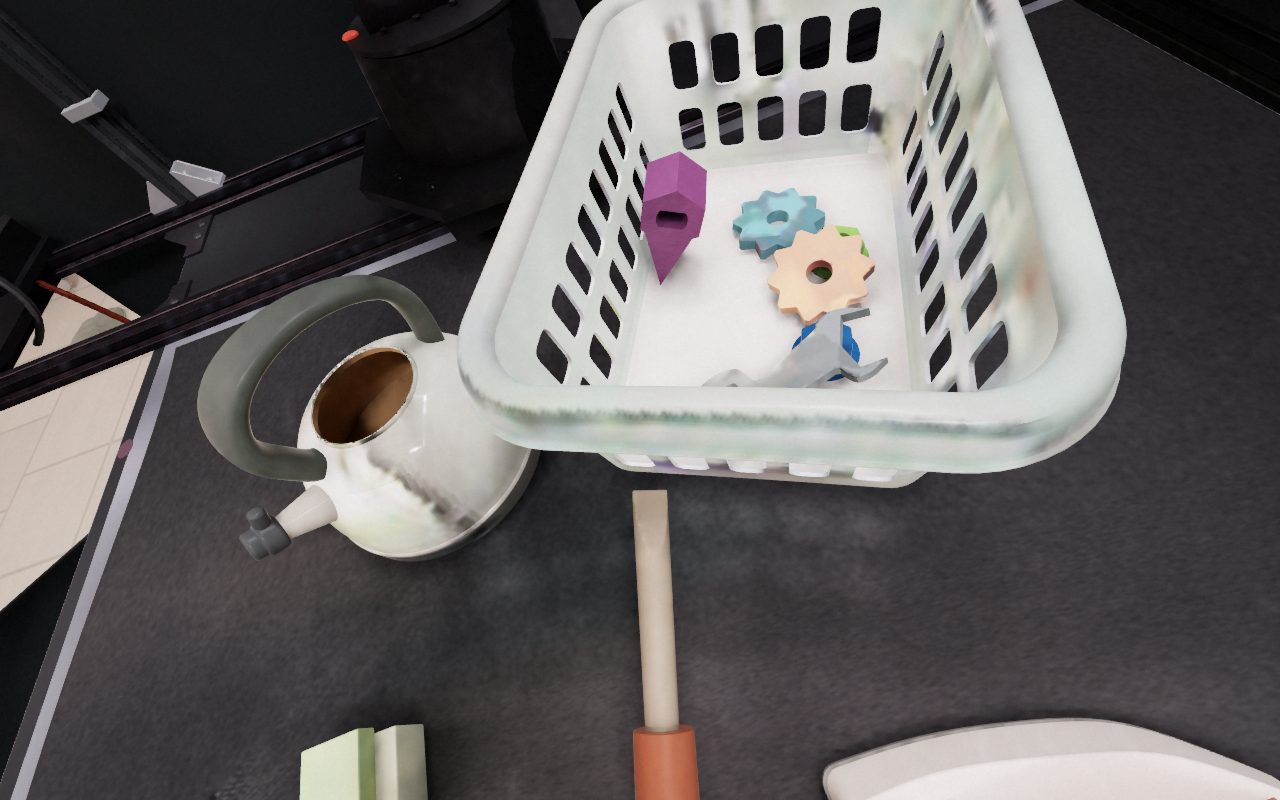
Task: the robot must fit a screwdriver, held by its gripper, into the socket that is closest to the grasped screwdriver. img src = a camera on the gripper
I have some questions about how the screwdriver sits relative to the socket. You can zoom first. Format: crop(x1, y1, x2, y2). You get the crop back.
crop(310, 100, 870, 660)
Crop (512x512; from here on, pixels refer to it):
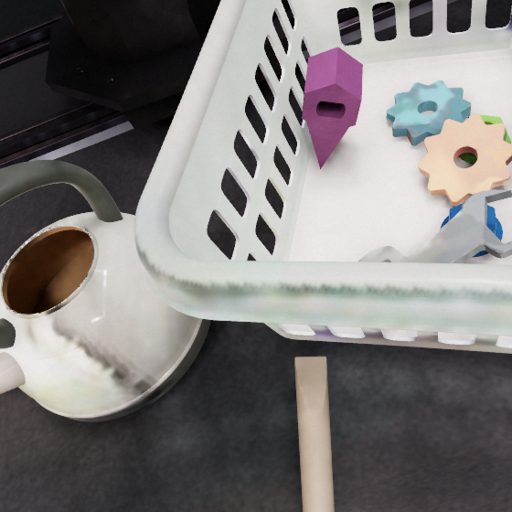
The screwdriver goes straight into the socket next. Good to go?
Not yet. Tilt the screwdriver's rear end 7° left and 5° towards the camera, pivoting on its leading end. Shift the screwdriver 2.0 mm away from the camera. Then guide it straight in.
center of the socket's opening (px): (330, 109)
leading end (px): (310, 357)
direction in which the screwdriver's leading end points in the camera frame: [-0.05, -0.91, 0.41]
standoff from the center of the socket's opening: 149.7 mm
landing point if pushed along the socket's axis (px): (330, 107)
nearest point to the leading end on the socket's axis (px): (311, 358)
